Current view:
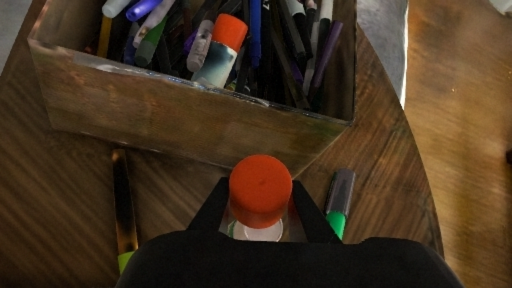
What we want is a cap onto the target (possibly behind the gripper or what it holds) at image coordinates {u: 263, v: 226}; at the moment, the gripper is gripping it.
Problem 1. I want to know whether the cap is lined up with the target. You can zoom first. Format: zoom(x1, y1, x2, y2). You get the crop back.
zoom(160, 118, 330, 288)
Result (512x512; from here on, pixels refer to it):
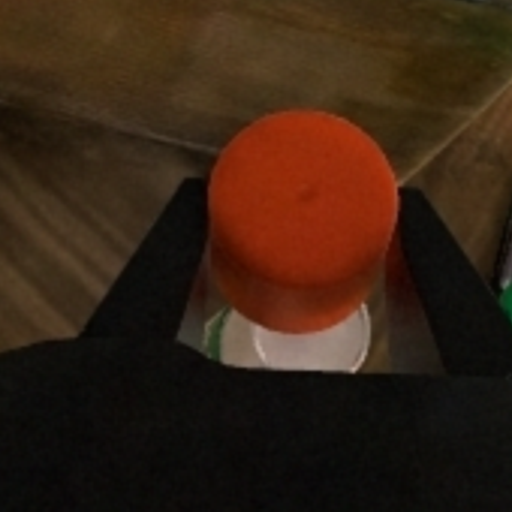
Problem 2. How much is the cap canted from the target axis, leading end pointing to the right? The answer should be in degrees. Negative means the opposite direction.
15
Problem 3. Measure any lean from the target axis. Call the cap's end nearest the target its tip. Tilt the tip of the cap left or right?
Left
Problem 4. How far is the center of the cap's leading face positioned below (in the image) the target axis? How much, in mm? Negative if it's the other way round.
-2
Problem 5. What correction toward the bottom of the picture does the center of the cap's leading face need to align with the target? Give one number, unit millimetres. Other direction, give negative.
2
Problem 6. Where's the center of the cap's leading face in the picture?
(295, 249)
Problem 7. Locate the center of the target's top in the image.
(311, 325)
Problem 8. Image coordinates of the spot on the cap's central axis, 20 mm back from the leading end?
(302, 201)
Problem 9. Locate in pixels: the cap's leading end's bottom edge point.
(295, 334)
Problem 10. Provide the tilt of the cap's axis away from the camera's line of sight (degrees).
19 degrees
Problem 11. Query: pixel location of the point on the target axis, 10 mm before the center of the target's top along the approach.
(329, 313)
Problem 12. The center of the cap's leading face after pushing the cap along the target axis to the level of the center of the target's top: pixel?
(231, 306)
